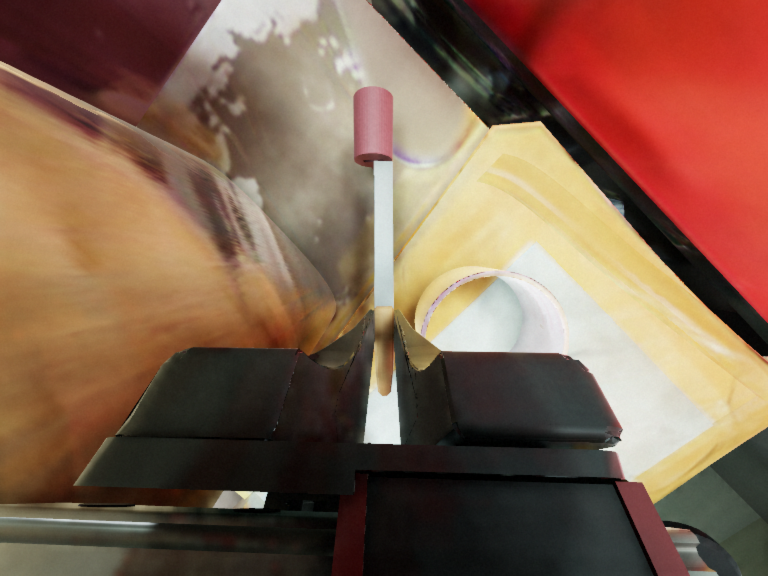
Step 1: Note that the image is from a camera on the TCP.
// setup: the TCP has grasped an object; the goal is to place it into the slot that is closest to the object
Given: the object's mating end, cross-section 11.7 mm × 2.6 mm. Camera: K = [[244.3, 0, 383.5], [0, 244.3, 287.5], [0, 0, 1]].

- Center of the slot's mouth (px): (373, 160)
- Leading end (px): (383, 161)
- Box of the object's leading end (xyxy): [373, 160, 392, 163]
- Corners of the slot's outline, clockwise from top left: (362, 160), (382, 159), (383, 161), (364, 162)
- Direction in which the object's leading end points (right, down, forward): [0.00, -1.00, 0.03]
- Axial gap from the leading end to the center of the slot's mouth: 2.2 mm
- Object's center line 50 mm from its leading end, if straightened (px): (382, 244)
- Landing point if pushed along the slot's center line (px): (383, 157)

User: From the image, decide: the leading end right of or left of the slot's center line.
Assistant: Right

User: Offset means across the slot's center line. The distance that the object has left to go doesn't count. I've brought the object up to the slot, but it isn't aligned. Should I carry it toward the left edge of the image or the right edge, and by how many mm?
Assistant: The left edge, 6.2 mm

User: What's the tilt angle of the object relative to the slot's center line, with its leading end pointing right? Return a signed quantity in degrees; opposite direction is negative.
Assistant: 0

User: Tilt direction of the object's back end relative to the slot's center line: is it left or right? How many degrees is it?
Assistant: 0°

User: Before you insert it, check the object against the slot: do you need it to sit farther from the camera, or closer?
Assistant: Farther

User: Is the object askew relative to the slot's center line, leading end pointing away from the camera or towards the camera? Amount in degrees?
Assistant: Away, 10°

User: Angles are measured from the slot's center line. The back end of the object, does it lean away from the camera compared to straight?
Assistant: No

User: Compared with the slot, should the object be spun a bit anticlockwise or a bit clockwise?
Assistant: anticlockwise
